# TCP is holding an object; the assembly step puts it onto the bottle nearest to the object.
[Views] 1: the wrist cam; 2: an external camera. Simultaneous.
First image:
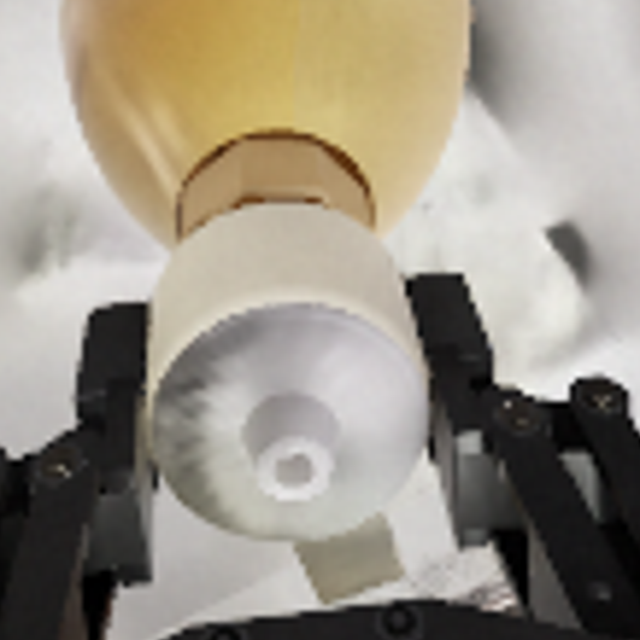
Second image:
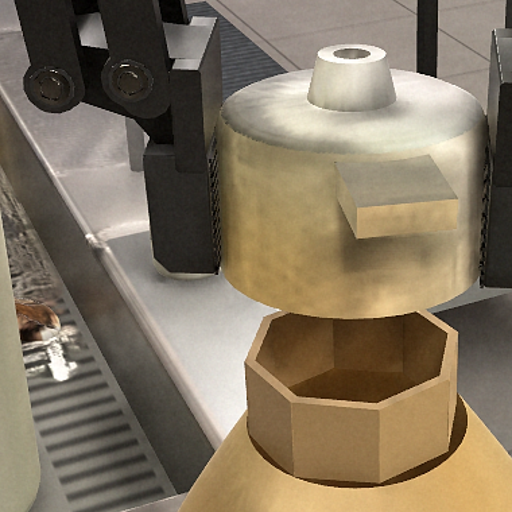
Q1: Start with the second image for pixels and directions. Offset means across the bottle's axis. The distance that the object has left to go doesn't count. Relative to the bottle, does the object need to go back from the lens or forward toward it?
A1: Forward toward the lens, 1.9 mm.
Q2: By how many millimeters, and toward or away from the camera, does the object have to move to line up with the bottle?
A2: 1.9 mm toward the camera.
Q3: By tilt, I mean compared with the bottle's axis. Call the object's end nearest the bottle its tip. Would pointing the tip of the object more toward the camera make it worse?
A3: Yes
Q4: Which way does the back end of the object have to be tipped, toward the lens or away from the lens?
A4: Toward the lens
